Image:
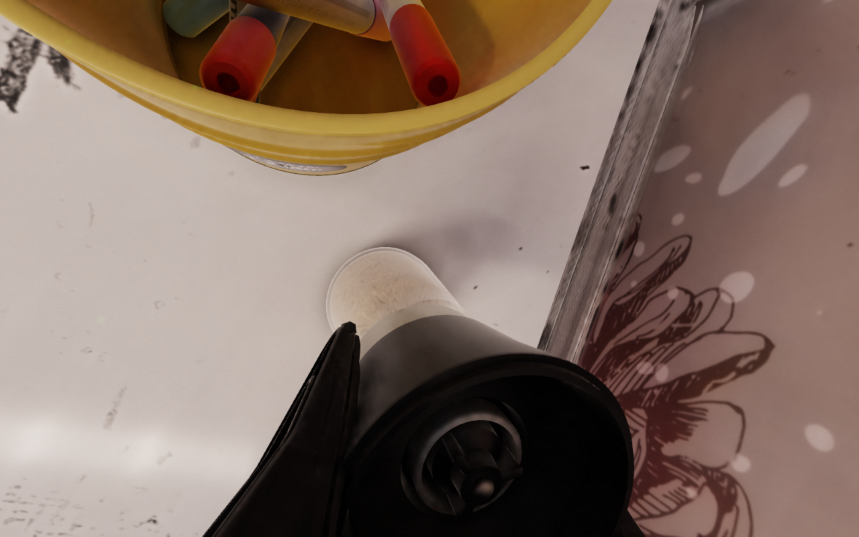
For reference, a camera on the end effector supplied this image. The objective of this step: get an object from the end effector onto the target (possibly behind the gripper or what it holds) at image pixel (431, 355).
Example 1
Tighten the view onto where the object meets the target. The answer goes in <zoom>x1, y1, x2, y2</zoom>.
<zoom>280, 187, 630, 537</zoom>
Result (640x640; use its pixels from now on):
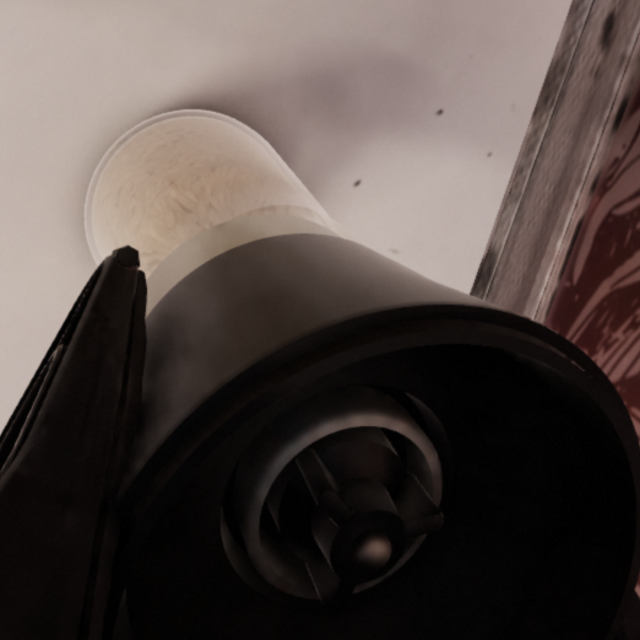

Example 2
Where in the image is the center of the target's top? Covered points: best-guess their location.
(276, 308)

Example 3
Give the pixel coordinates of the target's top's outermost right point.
(373, 297)

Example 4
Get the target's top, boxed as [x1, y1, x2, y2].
[171, 204, 372, 409]

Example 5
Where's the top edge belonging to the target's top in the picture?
(276, 204)

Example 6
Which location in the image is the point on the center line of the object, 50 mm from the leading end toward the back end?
(377, 562)

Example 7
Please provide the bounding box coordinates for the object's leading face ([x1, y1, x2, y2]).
[121, 214, 381, 463]

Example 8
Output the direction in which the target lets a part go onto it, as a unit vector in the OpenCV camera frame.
[-0.31, -0.13, 0.94]

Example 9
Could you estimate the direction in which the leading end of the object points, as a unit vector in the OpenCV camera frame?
[-0.28, -0.21, 0.94]

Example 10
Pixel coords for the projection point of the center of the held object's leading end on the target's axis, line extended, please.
(294, 328)

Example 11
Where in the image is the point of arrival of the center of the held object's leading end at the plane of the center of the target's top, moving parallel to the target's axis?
(242, 321)

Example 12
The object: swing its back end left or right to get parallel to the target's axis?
Right

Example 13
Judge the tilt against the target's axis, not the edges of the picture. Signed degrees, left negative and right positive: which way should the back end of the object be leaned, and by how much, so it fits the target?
+2°

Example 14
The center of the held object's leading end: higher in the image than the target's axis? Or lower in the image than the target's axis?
Lower

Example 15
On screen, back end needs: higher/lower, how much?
Higher, 4°

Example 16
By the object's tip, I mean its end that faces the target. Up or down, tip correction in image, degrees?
Down 4°
